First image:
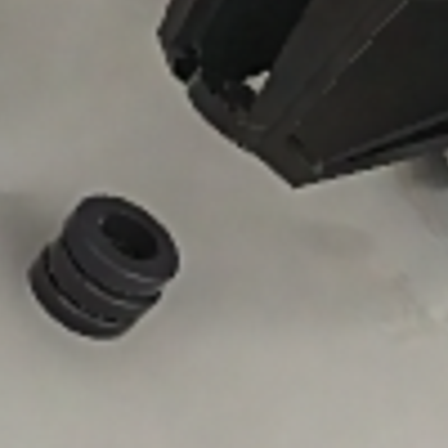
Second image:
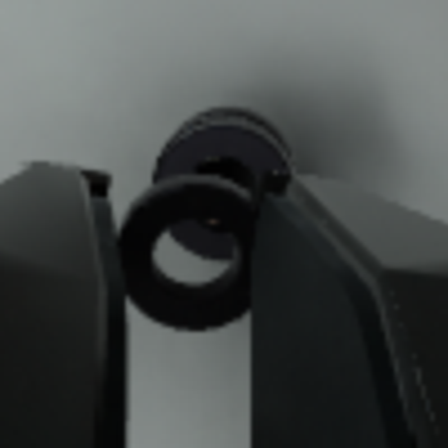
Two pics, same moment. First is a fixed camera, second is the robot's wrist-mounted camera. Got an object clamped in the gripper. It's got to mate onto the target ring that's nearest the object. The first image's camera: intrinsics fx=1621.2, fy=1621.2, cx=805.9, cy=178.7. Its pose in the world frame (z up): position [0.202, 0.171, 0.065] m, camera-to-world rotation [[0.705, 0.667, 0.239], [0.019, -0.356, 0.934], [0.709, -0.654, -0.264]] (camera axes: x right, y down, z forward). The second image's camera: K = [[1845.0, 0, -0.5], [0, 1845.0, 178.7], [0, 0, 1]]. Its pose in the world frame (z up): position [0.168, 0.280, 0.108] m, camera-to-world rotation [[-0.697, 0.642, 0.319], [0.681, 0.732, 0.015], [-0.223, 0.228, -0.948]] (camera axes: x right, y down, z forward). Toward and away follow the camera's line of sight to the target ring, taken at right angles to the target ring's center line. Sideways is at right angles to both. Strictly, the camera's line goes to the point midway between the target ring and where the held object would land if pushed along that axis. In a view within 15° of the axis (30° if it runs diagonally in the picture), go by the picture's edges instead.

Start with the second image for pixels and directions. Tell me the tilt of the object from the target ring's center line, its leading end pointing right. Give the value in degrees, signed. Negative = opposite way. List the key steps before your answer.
Leading end at [193, 246]
10 mm back along its center line: [202, 316]
If it were straight, that would be at [171, 294]
The difference has a component of 37.7 px right
At about 18.4 px/mm, that's 37.7 / 18.4 = 2.0 mm
Its rear end leans asin(2.0 / 10) = 12° that way, so its leading end points left
Answer: -12

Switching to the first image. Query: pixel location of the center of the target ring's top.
[130, 236]

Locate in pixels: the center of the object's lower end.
[234, 124]

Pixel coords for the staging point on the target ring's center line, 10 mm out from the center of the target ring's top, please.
[205, 155]

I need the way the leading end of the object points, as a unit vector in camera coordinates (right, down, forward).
[-0.67, 0.74, 0.07]

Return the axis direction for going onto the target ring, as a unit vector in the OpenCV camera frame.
[-0.71, 0.65, 0.26]

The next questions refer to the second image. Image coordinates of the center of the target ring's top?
[223, 195]

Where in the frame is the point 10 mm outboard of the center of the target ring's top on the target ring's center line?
[206, 233]

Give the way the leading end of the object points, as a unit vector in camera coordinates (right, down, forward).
[0.05, -0.35, 0.94]

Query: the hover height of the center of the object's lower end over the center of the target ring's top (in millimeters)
14.0 mm

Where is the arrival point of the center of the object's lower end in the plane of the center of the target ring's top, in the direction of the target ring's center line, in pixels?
[219, 191]

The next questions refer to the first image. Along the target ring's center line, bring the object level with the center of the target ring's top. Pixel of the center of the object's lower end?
[129, 237]
